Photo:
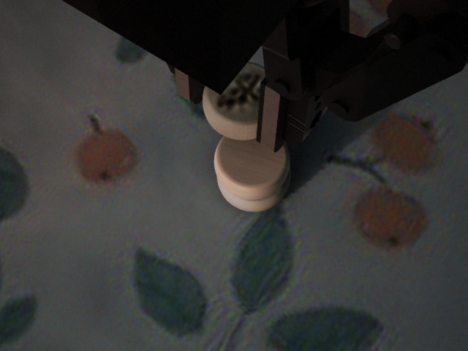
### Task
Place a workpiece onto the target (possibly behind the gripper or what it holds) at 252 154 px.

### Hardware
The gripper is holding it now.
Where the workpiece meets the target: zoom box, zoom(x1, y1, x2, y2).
zoom(150, 80, 330, 260)
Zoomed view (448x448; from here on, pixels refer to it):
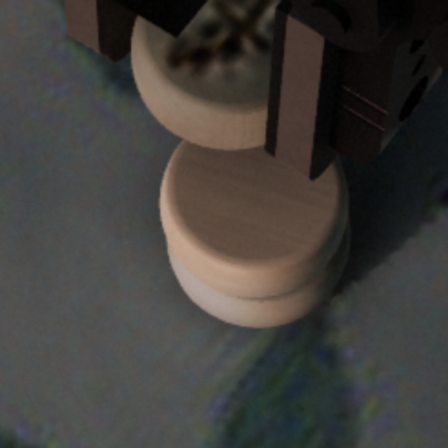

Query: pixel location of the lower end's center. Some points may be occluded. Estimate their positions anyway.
(228, 72)

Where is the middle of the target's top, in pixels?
(255, 186)

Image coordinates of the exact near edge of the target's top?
(250, 269)

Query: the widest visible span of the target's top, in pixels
182 px

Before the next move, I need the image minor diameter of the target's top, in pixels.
163 px

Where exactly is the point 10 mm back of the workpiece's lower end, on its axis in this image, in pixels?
(231, 30)

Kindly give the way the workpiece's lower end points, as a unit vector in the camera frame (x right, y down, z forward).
[-0.03, 0.47, 0.88]

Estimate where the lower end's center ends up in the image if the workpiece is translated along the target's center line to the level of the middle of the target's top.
(226, 123)

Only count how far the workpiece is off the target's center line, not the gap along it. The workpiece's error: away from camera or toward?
Away from the camera.

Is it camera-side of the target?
No.

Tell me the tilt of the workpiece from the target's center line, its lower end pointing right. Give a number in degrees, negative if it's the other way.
0

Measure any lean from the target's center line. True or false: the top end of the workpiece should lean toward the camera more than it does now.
True

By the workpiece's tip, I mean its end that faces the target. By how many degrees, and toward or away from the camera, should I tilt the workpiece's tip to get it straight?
3 degrees, away from the camera.
